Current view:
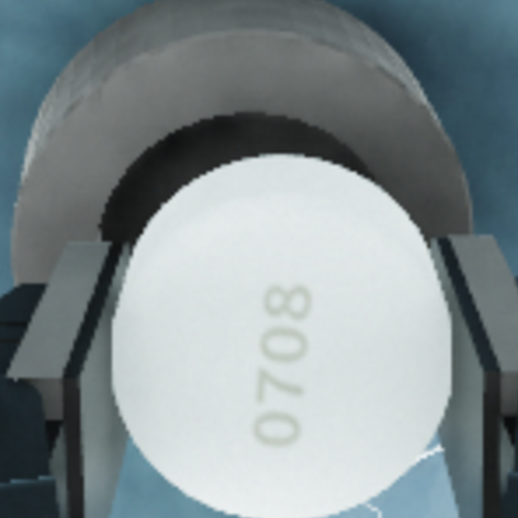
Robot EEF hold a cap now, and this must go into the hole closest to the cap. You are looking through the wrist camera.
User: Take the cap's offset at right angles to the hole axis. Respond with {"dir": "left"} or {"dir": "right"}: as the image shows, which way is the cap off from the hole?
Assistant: {"dir": "right"}

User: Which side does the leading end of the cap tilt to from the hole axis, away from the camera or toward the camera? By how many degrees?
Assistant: 7° away

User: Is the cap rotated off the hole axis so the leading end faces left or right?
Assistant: Right

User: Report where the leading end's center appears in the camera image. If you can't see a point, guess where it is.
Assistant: (281, 302)

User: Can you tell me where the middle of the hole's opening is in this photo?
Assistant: (246, 251)

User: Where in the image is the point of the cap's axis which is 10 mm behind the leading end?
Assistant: (281, 339)

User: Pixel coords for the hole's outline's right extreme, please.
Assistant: (391, 224)

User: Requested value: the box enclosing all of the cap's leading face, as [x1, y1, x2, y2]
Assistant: [125, 152, 435, 446]

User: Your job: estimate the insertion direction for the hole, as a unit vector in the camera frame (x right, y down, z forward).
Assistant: [-0.09, -0.27, 0.96]

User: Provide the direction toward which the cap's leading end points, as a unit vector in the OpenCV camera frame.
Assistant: [0.00, -0.16, 0.99]

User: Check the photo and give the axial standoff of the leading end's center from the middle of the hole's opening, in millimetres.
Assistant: 13.0

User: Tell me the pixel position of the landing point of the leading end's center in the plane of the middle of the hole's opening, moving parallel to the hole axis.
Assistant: (270, 249)

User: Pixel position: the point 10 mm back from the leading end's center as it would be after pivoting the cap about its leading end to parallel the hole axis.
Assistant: (290, 349)

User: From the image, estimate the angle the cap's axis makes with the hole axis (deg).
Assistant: 8
